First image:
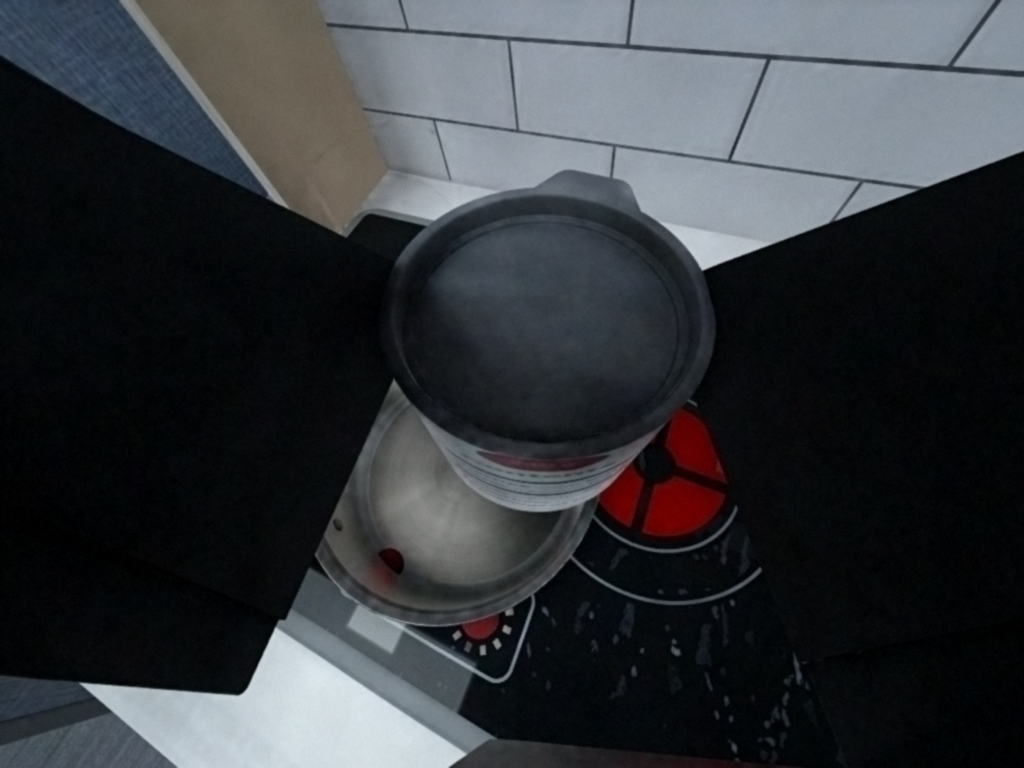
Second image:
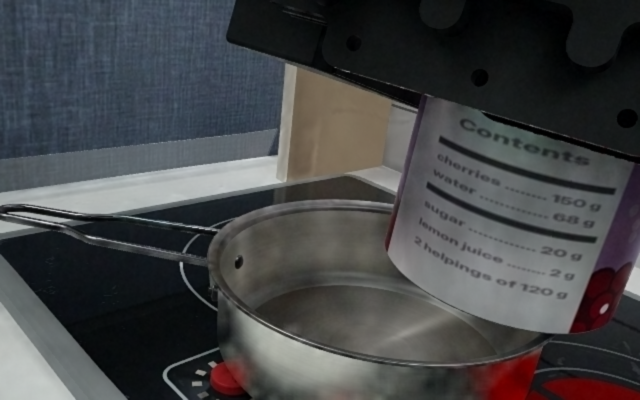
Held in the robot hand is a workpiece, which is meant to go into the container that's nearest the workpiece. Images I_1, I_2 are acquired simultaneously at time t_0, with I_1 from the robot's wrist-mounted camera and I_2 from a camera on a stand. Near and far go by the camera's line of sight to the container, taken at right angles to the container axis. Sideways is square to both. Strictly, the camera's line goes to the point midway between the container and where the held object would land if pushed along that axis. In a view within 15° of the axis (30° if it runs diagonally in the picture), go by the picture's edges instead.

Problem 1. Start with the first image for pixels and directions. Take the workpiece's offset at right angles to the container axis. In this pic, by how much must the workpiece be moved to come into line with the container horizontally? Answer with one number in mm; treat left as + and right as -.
+31 mm
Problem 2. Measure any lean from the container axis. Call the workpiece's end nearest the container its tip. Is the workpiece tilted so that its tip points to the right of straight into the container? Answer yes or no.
no
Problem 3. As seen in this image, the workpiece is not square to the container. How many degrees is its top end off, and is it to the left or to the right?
4.4 degrees, to the right
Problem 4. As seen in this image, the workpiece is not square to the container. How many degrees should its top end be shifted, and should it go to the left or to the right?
4.4 degrees, to the left
